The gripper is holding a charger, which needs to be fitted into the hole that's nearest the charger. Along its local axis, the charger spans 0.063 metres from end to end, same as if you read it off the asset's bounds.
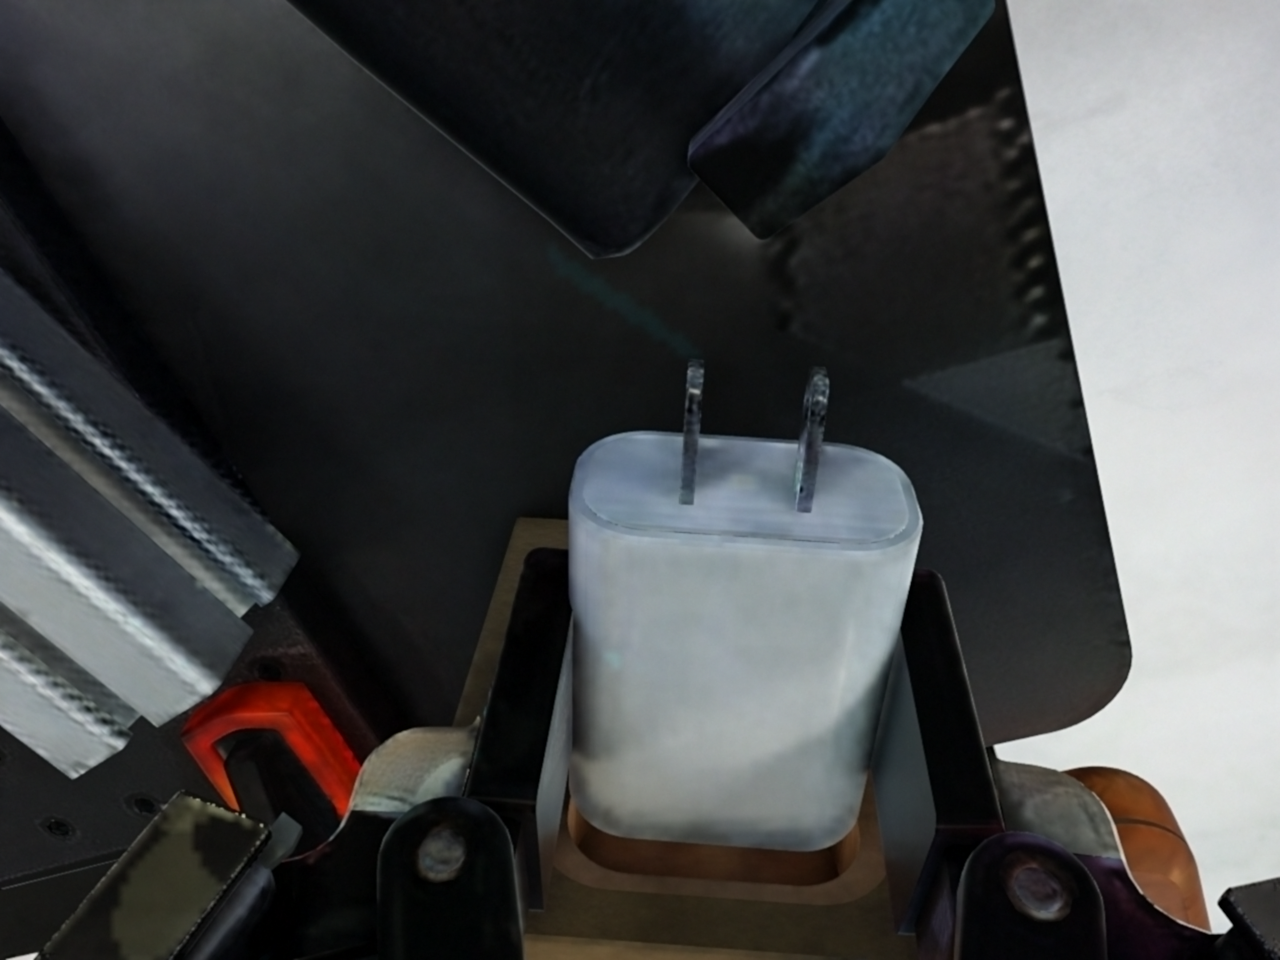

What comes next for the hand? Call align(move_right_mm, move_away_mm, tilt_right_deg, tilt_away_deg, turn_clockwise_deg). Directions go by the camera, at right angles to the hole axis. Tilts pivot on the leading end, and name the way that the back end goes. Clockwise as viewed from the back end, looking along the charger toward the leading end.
align(0.3, -0.1, -1, 1, 0)
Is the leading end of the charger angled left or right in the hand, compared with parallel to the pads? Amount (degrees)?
right, 0.1 degrees
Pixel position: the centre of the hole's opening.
(713, 805)
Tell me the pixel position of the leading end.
(713, 777)
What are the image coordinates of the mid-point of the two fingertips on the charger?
(725, 598)
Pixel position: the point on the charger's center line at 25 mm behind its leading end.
(728, 637)
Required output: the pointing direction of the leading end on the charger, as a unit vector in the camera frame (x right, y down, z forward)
[-0.04, 0.85, 0.53]
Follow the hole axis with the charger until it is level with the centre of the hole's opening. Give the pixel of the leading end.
(710, 805)
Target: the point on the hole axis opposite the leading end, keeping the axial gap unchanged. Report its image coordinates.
(715, 777)
